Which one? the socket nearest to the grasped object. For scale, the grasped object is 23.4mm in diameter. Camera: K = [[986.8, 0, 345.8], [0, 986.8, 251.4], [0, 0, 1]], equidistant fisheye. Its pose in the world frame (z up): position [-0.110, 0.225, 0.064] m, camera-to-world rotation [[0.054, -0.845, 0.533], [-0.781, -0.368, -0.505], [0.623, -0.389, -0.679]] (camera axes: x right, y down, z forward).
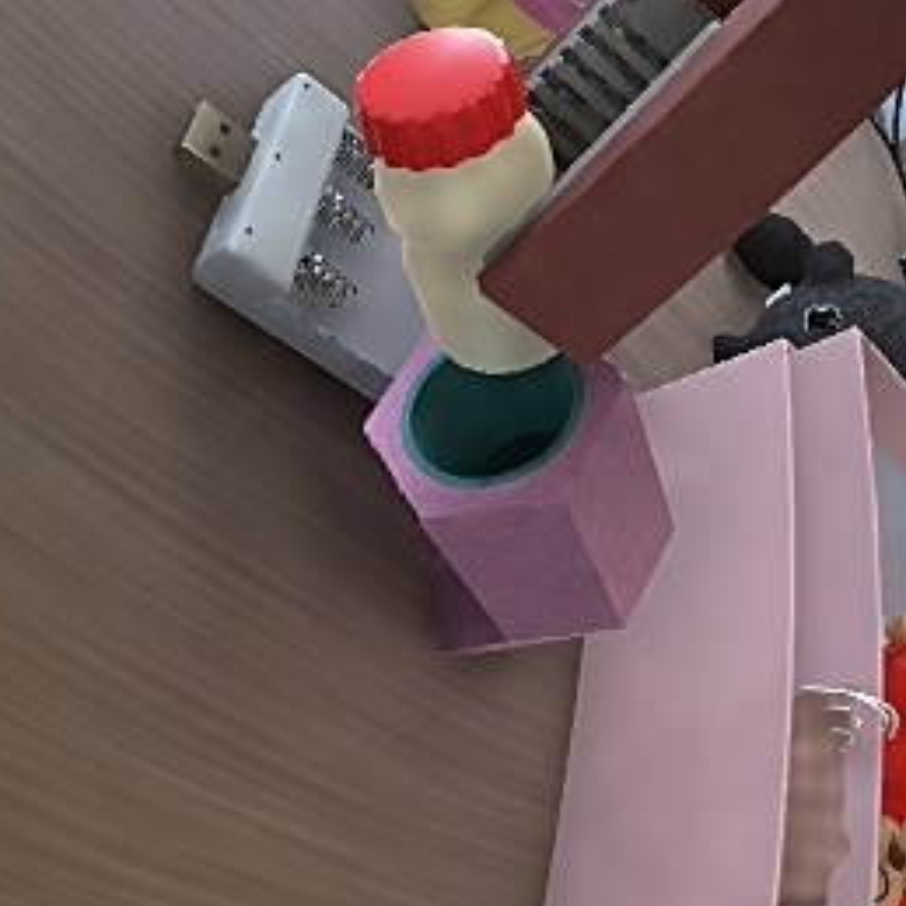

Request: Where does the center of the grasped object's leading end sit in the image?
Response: [510, 317]

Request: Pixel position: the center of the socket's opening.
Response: [490, 404]

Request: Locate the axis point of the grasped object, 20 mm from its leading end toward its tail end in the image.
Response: [479, 219]

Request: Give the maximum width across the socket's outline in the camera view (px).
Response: 172

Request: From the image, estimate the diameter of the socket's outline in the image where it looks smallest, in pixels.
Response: 132

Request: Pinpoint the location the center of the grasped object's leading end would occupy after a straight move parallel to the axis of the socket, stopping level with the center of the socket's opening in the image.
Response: [517, 333]

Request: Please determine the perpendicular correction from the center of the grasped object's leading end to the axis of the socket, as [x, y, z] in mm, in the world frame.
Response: [-12.1, 3.8, -2.2]

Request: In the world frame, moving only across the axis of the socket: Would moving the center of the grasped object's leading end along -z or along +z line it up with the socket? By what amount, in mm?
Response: 2.2 mm -z

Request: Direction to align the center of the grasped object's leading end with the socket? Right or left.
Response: left

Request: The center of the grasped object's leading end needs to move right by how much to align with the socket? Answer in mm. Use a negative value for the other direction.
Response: -8.2

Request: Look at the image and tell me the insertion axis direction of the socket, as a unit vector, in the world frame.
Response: [-0.20, -0.87, -0.44]

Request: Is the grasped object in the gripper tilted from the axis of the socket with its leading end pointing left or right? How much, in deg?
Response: 4.6 degrees left

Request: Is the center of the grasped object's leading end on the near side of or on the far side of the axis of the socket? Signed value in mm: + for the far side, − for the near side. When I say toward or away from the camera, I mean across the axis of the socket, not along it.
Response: 10.0

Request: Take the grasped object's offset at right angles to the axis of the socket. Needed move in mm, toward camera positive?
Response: 10.0 mm

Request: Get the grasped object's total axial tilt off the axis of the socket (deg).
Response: 4.7
